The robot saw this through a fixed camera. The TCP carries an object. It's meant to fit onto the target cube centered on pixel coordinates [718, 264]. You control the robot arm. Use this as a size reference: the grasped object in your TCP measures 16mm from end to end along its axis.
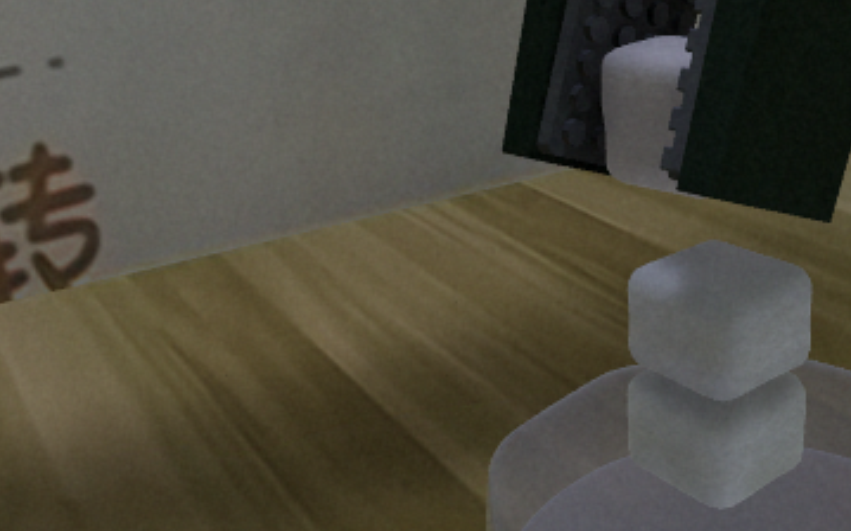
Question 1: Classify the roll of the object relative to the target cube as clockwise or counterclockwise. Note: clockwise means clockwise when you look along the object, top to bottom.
Counterclockwise

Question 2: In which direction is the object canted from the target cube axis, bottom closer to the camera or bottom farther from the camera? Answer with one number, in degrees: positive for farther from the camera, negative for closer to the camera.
0

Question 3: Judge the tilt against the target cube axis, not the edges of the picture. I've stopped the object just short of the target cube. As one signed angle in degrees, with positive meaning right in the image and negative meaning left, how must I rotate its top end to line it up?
2°

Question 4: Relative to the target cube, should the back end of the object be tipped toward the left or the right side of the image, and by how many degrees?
Toward the right side, 2 degrees

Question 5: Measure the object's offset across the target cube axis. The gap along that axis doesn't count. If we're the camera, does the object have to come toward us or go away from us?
toward us

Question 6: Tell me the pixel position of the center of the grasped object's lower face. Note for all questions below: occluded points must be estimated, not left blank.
(686, 181)

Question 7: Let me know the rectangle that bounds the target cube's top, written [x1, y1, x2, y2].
[624, 231, 814, 303]

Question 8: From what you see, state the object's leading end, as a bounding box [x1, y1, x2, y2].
[601, 157, 773, 208]

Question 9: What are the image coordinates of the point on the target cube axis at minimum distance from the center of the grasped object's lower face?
(717, 196)

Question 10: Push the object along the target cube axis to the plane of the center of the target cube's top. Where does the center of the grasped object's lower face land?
(687, 247)

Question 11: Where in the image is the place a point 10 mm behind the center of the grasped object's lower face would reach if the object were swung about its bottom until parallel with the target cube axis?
(685, 98)
